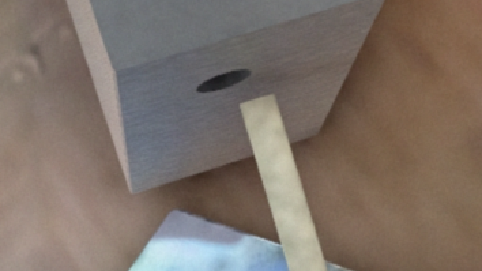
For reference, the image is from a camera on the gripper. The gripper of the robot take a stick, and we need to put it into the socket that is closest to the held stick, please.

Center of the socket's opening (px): x=224, y=81
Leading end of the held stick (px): x=256, y=99
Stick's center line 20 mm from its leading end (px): x=301, y=245
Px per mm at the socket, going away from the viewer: 2.0
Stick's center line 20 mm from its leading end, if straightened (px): x=308, y=242
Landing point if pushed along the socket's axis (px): x=250, y=82
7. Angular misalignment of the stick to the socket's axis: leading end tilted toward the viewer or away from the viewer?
Toward
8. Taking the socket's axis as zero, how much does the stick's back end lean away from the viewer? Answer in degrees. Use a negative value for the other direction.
10
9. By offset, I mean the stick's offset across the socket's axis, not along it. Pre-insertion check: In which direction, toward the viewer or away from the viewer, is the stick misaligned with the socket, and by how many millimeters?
Away from the viewer, 5.3 mm
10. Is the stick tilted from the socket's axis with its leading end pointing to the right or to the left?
Right
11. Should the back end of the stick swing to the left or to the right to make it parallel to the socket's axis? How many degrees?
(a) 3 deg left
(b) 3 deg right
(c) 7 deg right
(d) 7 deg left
b
